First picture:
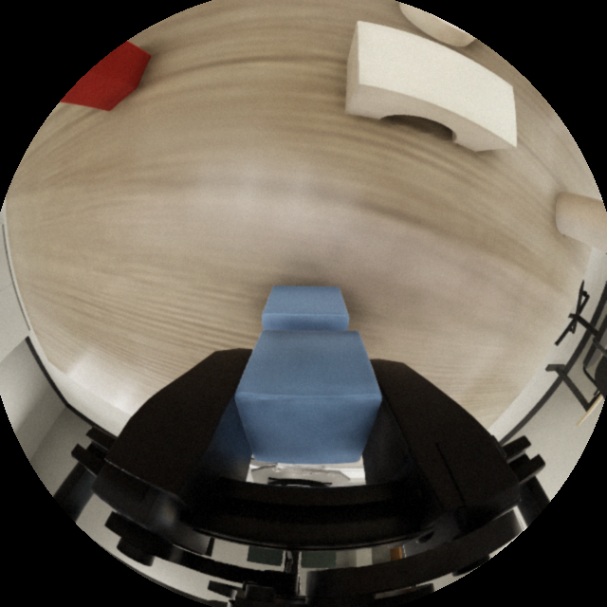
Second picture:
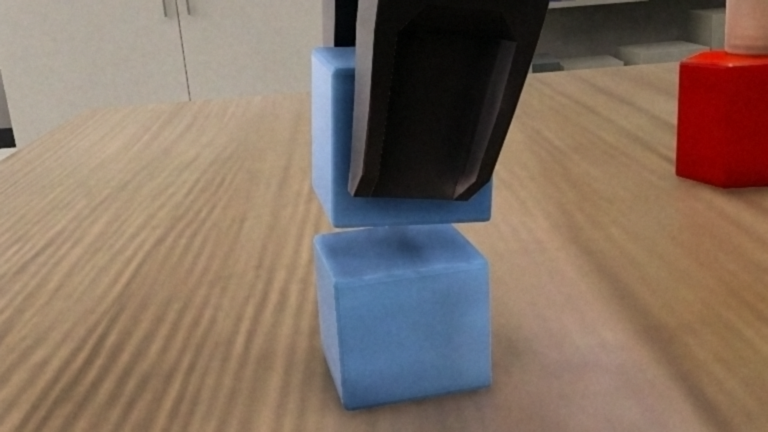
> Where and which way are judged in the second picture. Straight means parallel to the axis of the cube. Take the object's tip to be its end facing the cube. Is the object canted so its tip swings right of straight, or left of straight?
Left
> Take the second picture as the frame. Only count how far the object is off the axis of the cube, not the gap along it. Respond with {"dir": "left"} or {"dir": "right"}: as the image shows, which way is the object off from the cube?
{"dir": "right"}
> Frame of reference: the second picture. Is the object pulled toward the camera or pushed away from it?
pulled
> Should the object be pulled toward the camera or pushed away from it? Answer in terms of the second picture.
pushed
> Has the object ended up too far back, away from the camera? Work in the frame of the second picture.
No
